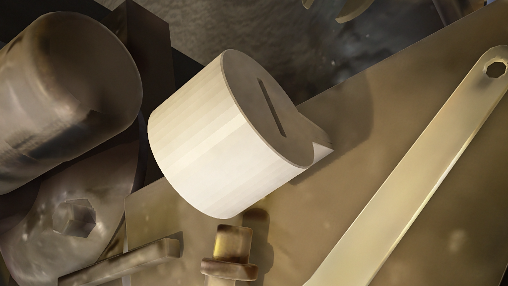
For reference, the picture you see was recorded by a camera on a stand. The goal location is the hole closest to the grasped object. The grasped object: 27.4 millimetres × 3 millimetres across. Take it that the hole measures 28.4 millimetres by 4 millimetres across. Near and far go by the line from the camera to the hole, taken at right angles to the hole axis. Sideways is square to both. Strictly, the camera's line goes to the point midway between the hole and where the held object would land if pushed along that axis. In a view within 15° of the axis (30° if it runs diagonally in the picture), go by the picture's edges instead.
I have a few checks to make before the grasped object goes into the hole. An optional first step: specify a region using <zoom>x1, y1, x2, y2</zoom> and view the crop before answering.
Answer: <zoom>150, 0, 370, 220</zoom>
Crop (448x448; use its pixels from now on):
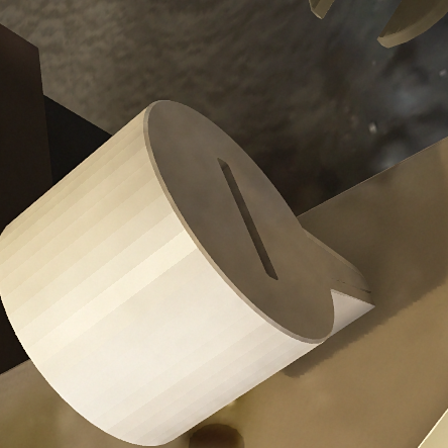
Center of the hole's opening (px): (246, 216)
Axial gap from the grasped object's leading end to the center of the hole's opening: 36.3 mm
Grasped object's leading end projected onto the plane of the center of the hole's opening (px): (178, 164)
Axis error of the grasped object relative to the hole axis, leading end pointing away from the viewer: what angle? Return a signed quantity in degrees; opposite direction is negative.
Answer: -19
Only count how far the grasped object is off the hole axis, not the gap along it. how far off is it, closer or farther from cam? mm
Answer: closer, 12.2 mm
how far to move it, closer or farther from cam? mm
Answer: farther, 12.2 mm
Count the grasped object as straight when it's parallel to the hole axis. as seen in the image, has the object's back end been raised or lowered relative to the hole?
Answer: it's been raised.
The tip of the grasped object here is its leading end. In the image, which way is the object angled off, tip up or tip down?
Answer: Tip down
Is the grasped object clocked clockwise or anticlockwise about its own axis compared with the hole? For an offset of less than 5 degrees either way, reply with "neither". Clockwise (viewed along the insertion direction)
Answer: neither
